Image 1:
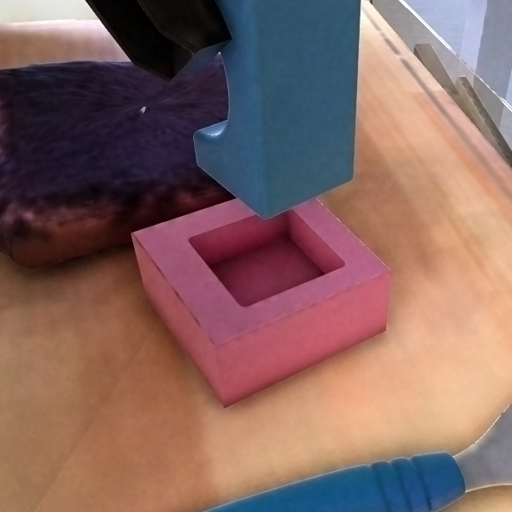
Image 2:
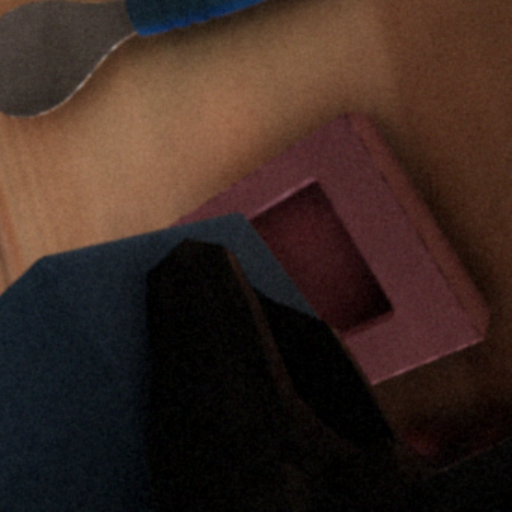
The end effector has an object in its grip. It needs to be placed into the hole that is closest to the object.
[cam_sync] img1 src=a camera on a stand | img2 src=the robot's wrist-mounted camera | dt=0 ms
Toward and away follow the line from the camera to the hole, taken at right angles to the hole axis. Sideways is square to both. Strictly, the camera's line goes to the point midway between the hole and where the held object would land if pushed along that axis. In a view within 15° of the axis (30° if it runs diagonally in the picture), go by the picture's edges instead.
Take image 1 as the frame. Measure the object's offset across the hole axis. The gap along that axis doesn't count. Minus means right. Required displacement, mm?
4.0 mm
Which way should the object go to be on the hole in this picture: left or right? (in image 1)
left
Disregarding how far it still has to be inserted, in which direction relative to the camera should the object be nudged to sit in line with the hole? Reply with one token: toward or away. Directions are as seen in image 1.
toward
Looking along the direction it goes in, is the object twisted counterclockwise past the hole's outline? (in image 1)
Yes.
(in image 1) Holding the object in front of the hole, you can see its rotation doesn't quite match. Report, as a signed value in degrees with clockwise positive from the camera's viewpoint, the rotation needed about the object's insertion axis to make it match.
+7 degrees
